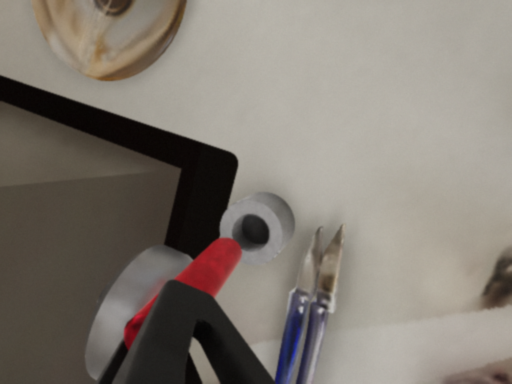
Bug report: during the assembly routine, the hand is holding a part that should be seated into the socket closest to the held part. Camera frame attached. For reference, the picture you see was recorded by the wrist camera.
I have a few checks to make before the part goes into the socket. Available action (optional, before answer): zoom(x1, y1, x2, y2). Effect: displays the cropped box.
zoom(150, 160, 310, 320)
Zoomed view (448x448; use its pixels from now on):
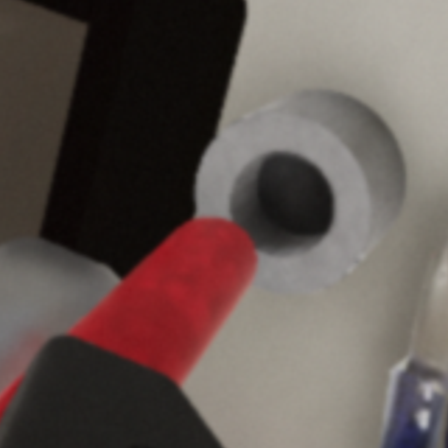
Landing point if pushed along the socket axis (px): (291, 200)

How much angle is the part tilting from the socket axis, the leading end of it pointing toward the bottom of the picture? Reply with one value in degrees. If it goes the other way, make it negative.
-4

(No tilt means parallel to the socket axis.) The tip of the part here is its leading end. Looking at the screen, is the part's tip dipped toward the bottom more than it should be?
No

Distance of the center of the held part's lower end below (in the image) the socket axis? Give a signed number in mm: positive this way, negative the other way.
-0.8
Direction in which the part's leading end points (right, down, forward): [0.25, -0.24, 0.94]

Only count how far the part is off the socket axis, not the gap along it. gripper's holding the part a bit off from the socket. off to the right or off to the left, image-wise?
to the right

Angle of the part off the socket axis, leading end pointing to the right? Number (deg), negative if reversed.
-5

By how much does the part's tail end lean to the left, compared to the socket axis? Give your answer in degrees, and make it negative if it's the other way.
-5
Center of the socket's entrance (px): (280, 204)
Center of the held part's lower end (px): (211, 260)
